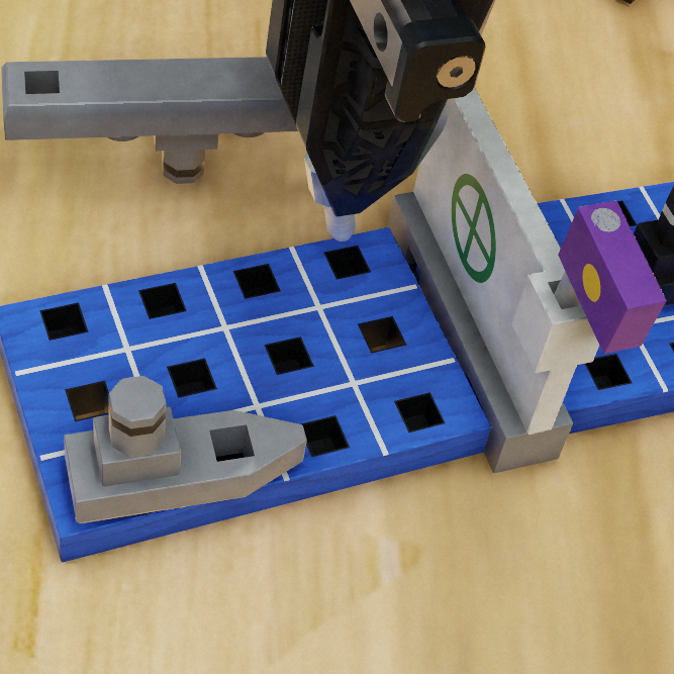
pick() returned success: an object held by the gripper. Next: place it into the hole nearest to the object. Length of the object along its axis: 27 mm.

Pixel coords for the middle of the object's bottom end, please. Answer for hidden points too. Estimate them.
[342, 235]
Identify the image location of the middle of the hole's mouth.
[347, 262]
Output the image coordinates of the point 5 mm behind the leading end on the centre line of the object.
[340, 220]
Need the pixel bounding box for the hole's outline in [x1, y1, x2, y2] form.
[325, 246, 369, 278]
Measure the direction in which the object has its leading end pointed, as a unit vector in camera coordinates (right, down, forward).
[0.07, 0.59, 0.80]
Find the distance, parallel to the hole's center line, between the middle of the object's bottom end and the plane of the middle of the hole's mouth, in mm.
10.8 mm
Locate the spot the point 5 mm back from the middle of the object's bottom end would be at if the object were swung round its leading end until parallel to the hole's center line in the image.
[345, 219]
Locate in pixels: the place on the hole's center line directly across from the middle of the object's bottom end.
[353, 230]
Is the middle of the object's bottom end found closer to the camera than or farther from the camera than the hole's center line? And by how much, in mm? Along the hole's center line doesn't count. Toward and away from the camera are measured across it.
1.9 mm closer
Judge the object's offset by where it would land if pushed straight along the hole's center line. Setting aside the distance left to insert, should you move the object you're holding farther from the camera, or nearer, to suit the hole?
Farther
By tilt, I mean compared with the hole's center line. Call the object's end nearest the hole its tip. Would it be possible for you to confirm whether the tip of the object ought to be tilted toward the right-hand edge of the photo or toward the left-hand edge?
It ought to be tilted toward the left-hand edge.
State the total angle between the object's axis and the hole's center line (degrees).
12
